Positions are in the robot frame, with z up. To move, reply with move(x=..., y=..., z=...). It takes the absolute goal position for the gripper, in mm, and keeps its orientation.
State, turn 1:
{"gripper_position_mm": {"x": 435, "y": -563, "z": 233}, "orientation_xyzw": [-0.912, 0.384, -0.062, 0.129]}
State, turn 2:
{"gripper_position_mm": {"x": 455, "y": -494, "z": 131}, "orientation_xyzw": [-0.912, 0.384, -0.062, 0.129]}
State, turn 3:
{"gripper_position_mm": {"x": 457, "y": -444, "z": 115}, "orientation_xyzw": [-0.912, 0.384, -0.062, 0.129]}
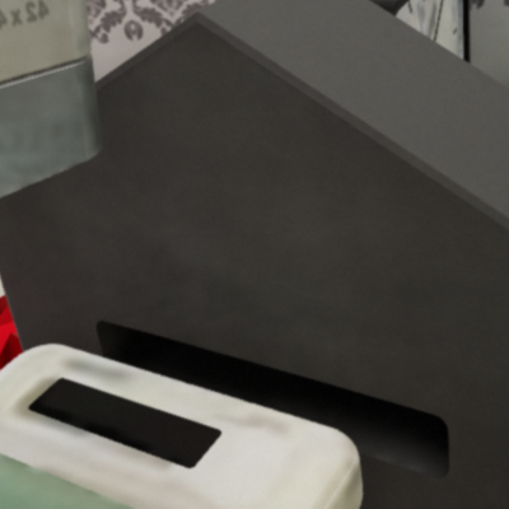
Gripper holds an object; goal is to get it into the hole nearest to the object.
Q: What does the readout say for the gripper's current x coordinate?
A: 457
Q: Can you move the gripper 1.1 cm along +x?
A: move(x=468, y=-444, z=115)
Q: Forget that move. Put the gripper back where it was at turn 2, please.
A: move(x=455, y=-494, z=131)
